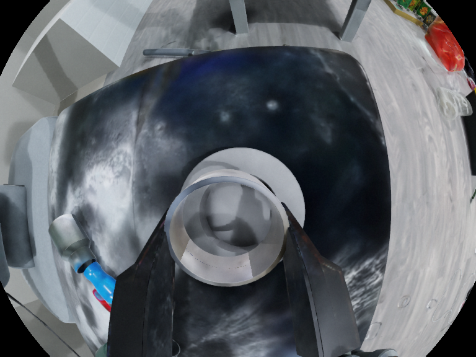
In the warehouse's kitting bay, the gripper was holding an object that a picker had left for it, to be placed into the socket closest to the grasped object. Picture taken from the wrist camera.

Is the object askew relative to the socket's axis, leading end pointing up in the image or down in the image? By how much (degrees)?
Up, 13.4°

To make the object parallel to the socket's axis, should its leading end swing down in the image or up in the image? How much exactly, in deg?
Down, 13.4°

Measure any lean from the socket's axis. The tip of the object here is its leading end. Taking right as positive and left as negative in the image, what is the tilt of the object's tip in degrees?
-10.7°

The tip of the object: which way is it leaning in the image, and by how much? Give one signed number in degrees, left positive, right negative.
10.7°

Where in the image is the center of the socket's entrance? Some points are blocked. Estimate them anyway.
[238, 213]

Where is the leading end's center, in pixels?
[227, 219]

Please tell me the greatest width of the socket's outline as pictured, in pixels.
81 px

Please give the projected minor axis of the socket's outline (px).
79 px

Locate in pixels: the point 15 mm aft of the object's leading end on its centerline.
[226, 234]

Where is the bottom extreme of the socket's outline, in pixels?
[238, 252]

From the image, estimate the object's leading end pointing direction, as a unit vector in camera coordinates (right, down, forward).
[-0.05, -0.16, 0.99]

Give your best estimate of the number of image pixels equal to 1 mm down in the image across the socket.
1.8

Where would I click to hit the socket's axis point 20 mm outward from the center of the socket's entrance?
[231, 218]

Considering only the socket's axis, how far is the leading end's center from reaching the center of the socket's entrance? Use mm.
Can't tell exactly from nearly end-on: probably 16 to 27 mm. A side view would settle it.

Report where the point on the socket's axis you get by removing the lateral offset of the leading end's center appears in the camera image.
[231, 219]

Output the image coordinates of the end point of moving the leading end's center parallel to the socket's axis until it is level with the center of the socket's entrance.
[235, 213]

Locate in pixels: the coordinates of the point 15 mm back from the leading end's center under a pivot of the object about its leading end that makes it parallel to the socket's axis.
[218, 225]

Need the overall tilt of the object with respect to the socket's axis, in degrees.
17.3°
